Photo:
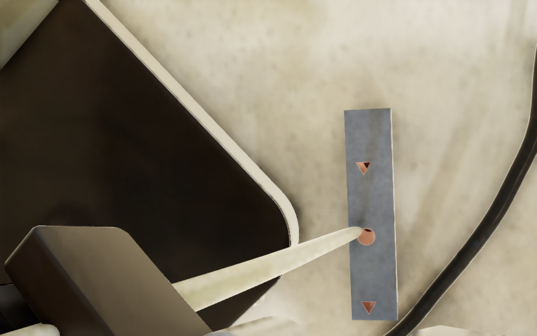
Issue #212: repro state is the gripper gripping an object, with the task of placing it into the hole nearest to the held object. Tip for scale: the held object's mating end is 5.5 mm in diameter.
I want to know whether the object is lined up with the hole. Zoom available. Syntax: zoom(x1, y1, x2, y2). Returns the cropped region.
zoom(300, 180, 400, 280)
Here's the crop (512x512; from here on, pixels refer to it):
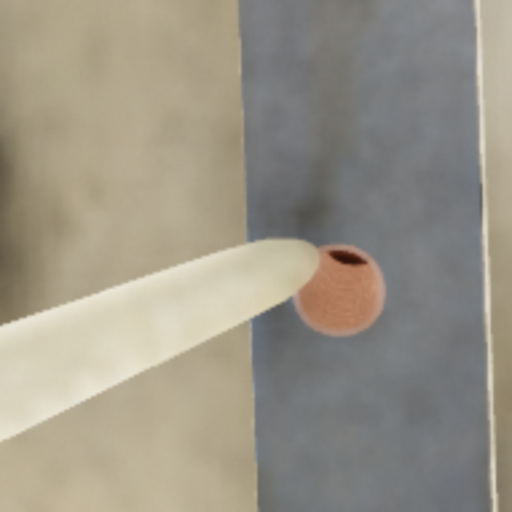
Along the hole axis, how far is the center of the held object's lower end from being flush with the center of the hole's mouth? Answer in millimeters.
Can't tell exactly from nearly end-on: probably 0 to 16 mm. A look from the side would settle it.
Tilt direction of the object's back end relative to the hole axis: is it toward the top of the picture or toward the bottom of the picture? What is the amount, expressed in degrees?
5° up
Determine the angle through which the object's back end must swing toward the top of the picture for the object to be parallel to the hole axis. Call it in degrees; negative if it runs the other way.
-5
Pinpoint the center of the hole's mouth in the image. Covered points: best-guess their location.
x=338, y=290
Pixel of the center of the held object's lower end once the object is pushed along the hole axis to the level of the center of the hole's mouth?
x=306, y=255
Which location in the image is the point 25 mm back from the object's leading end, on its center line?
x=243, y=280
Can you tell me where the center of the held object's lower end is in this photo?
x=306, y=257
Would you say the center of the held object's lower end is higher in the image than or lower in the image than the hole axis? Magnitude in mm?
3 mm higher
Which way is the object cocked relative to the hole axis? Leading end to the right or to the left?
right
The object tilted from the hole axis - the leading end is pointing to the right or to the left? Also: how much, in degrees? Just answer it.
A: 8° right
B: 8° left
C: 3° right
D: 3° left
A
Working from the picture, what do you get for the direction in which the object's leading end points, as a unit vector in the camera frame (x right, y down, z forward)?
[0.33, 0.02, 0.94]
